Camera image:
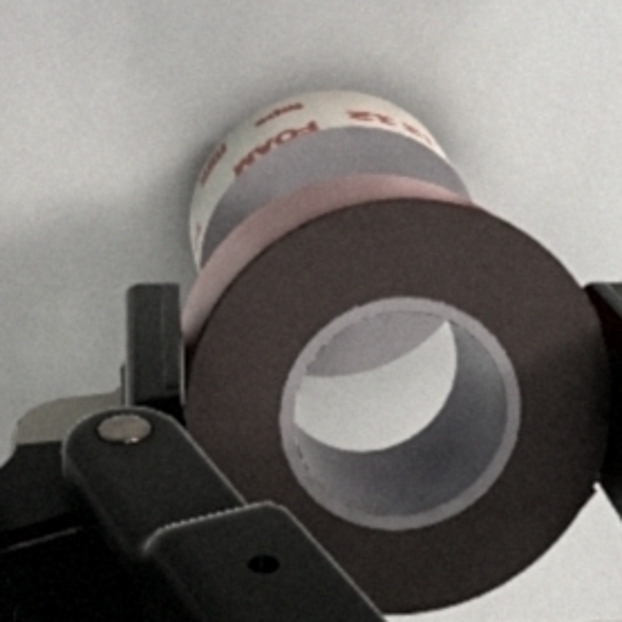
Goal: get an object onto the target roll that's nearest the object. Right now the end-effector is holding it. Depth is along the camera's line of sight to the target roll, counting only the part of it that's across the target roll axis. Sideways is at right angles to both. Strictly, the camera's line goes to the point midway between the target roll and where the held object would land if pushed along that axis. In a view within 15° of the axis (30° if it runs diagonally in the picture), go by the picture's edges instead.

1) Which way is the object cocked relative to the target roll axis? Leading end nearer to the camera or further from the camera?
further
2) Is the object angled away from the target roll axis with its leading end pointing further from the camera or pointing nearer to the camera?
further
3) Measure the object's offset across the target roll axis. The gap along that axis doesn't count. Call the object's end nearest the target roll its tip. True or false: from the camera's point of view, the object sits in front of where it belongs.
True
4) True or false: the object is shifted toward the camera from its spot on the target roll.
True
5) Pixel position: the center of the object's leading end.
(366, 363)
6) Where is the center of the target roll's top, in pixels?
(339, 258)
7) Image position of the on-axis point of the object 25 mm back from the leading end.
(401, 415)
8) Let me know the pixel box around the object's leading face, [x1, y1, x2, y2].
[176, 174, 551, 540]
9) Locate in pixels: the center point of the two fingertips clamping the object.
(375, 337)
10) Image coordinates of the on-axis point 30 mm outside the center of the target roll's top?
(382, 354)
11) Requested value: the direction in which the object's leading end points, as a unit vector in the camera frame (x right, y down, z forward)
[-0.03, -0.21, 0.98]
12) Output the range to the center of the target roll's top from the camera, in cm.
21.9 cm
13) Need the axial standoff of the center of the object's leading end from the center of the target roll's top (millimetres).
35 mm
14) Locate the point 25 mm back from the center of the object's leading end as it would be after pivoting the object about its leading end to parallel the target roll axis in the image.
(410, 471)
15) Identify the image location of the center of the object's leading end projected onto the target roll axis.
(389, 371)
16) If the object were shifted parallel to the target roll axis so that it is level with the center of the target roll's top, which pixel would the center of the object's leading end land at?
(319, 250)
